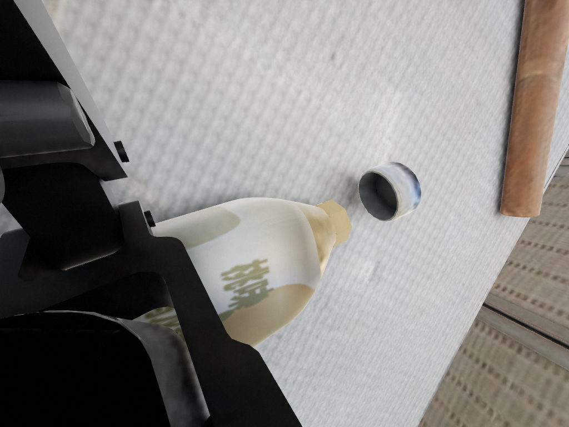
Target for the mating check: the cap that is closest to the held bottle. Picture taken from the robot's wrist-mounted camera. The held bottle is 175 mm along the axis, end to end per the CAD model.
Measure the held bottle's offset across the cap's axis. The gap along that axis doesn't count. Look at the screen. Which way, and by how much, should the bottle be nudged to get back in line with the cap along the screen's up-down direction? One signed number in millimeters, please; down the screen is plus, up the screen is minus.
-3.6 mm

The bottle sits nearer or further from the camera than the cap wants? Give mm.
Further, 15.4 mm.

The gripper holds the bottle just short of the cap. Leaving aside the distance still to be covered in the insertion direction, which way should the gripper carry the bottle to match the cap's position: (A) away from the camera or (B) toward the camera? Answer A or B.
B

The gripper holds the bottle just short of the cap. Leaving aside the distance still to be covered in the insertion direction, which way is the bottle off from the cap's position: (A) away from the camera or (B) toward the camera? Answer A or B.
A

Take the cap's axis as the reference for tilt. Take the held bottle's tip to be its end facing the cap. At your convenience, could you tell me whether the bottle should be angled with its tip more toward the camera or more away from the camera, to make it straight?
Toward
